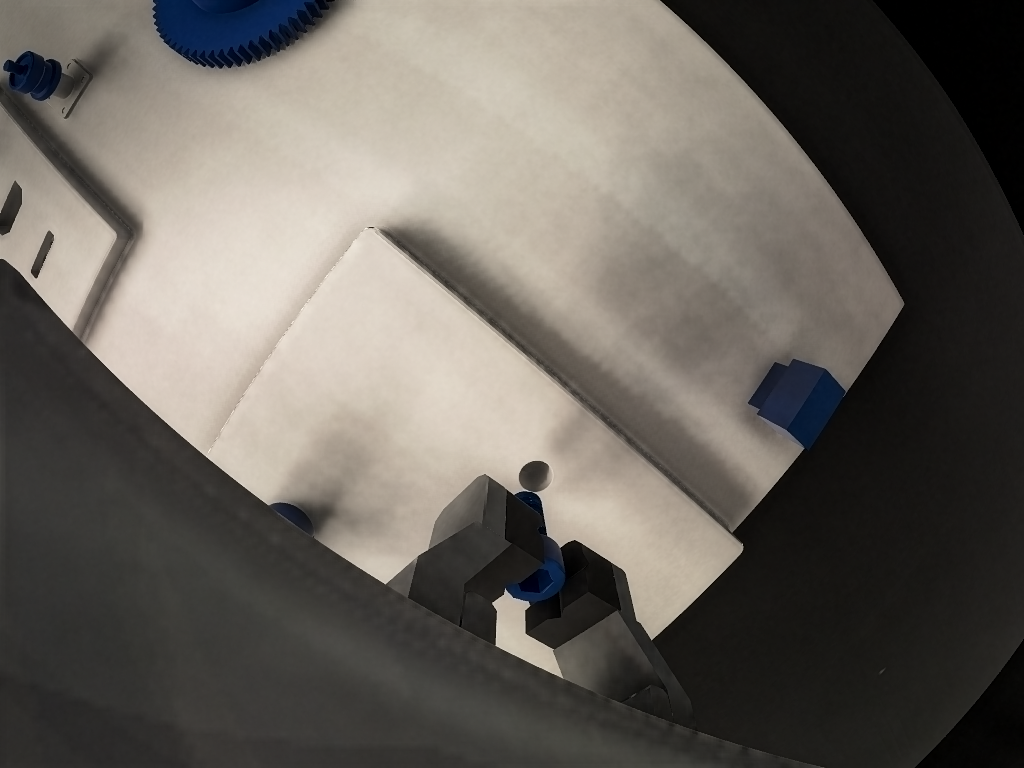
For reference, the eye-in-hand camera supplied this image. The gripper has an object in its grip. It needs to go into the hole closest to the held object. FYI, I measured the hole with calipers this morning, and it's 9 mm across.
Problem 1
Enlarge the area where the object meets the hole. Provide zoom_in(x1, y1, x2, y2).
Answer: zoom_in(460, 450, 570, 560)
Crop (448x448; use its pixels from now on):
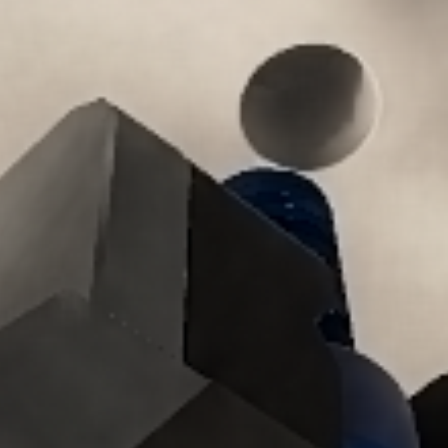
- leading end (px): (265, 217)
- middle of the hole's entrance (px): (309, 108)
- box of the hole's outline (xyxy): [242, 45, 376, 170]
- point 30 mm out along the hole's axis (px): (392, 335)
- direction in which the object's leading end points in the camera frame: [-0.04, -0.34, 0.94]
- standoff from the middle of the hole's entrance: 12 mm
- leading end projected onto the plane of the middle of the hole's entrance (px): (243, 139)
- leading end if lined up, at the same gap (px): (337, 184)

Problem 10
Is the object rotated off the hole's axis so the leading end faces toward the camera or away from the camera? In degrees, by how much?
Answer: toward, 6 deg

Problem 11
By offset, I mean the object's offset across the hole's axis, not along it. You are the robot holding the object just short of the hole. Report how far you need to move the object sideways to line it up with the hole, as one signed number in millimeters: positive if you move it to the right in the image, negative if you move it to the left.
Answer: +5 mm

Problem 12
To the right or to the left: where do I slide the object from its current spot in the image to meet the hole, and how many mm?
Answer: To the right, 5 mm
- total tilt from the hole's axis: 8 deg
